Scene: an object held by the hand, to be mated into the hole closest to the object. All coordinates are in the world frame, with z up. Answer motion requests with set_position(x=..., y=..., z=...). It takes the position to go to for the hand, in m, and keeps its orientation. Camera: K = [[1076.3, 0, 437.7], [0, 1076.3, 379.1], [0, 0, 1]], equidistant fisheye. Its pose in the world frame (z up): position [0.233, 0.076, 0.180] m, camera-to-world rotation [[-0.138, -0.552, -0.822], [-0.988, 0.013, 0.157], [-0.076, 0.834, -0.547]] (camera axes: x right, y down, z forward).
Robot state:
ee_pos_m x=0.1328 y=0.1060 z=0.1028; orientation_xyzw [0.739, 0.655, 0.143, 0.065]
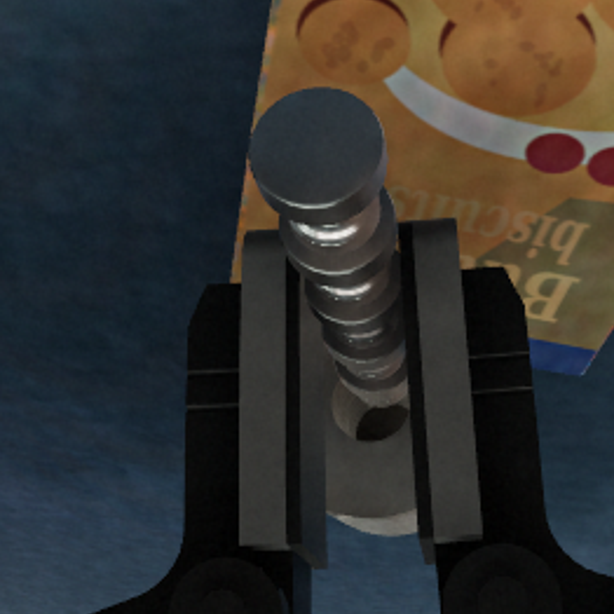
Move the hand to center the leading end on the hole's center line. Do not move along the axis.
set_position(x=0.1328, y=0.1092, z=0.1039)
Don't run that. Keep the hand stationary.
set_position(x=0.1328, y=0.1060, z=0.1028)
